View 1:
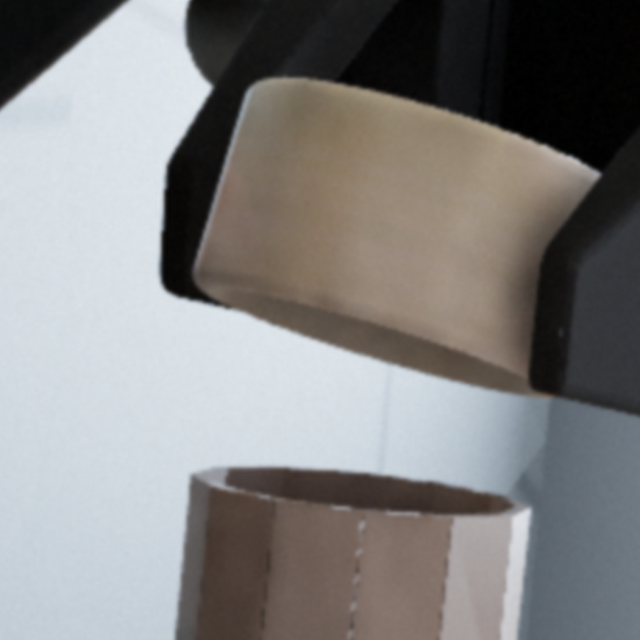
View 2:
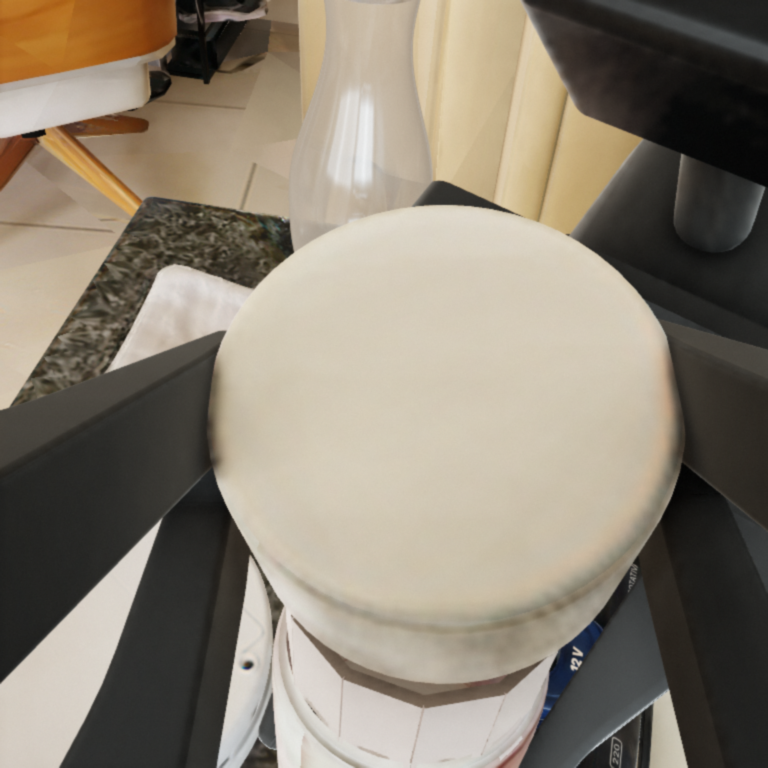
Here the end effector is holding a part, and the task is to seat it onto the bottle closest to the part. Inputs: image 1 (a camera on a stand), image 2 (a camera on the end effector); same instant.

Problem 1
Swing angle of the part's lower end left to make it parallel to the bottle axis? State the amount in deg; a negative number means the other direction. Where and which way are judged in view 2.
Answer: 4
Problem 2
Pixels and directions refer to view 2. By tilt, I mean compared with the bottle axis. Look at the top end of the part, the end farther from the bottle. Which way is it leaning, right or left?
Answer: Left
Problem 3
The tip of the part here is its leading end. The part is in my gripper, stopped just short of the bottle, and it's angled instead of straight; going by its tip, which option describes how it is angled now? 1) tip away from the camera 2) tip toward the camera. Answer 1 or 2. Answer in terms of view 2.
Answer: 1
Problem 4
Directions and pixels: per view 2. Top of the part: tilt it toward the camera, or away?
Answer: Away
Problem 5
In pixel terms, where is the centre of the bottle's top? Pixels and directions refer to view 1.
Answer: (361, 489)
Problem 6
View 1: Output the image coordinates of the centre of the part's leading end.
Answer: (378, 344)
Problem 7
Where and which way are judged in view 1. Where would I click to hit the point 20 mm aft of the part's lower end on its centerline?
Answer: (435, 155)
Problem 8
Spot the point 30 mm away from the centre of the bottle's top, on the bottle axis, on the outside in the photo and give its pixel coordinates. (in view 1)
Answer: (388, 192)
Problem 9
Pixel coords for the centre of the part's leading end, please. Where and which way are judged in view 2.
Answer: (440, 487)
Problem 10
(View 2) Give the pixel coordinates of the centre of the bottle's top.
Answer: (429, 561)
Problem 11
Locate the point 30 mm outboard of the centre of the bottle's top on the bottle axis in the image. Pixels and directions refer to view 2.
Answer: (464, 389)
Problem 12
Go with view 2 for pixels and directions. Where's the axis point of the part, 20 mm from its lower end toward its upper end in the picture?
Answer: (442, 395)
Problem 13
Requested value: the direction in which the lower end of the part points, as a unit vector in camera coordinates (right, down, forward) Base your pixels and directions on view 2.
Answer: [0.05, 0.49, 0.87]
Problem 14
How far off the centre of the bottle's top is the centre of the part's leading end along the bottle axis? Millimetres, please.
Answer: 15 mm
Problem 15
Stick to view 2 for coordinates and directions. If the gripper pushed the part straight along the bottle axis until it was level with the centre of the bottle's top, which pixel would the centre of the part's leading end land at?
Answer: (426, 561)
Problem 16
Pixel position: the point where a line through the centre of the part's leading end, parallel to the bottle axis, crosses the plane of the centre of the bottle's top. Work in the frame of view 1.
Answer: (364, 489)
